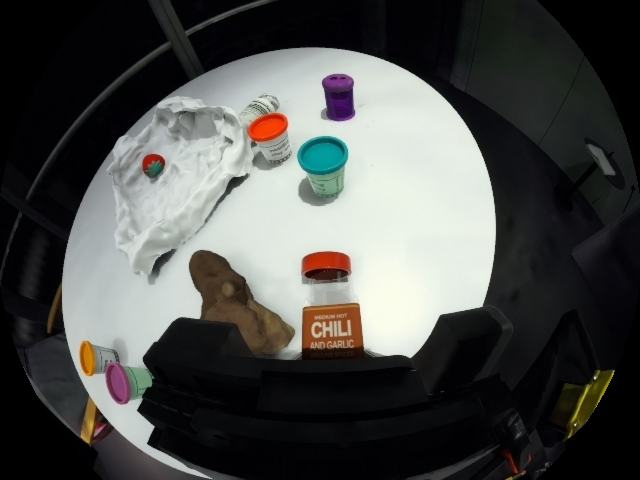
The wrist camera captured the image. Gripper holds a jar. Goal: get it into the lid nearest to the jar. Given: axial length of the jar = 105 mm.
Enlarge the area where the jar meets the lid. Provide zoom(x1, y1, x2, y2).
zoom(270, 250, 400, 380)
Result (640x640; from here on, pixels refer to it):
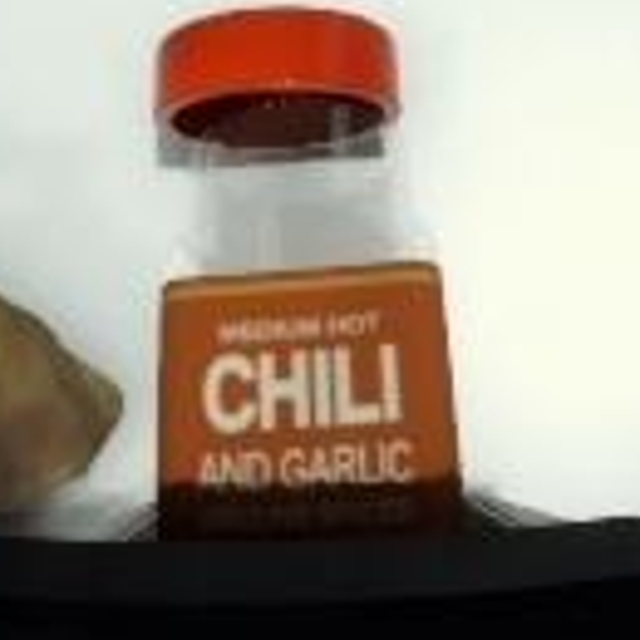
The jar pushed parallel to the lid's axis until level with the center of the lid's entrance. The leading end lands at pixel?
[299, 119]
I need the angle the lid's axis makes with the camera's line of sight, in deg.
75°
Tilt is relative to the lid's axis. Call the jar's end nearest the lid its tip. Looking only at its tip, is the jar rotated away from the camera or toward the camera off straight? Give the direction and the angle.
Away from the camera, 17°
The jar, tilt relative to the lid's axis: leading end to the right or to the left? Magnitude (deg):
0°
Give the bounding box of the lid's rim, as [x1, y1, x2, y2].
[168, 89, 386, 145]
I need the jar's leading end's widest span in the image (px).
216 px
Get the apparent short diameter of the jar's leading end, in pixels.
107 px
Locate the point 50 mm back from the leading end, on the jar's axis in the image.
[312, 434]
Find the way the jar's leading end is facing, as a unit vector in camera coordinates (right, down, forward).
[-0.01, -0.76, 0.65]
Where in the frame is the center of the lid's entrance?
[277, 120]
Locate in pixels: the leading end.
[301, 157]
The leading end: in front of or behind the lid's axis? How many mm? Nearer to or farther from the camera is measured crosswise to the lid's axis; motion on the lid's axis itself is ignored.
Hard to tell from this view: probably between 8.0 mm in front and 6.0 mm behind. I'd look again from closer, or from another side.
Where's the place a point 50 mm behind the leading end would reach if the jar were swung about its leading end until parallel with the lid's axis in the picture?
[309, 444]
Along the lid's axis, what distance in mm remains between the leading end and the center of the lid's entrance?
6.9 mm
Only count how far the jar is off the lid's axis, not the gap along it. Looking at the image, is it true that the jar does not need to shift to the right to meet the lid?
Yes
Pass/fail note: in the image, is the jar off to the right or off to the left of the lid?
Off to the right
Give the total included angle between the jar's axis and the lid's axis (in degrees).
17°
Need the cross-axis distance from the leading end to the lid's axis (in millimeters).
3.9 mm
